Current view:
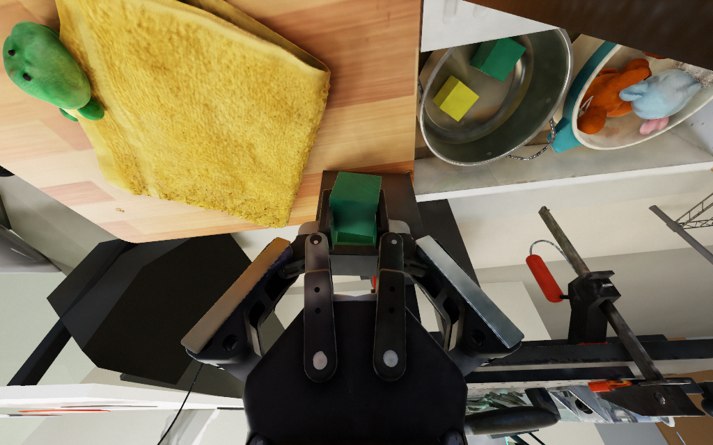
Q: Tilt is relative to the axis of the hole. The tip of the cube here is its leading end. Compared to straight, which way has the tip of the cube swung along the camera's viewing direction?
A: Toward the camera
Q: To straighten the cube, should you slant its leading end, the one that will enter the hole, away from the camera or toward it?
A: away
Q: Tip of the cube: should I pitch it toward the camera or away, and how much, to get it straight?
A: Away, 3.9°
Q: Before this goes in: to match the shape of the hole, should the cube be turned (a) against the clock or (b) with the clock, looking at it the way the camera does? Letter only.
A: a
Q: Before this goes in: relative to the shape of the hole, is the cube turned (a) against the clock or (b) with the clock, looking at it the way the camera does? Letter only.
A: b
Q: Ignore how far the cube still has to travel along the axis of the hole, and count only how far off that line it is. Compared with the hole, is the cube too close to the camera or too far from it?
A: Too close
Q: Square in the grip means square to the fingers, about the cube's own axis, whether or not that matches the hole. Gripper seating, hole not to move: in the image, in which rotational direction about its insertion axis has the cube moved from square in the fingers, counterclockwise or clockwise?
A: Clockwise
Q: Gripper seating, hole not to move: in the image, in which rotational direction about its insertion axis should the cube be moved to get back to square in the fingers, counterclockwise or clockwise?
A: Counterclockwise
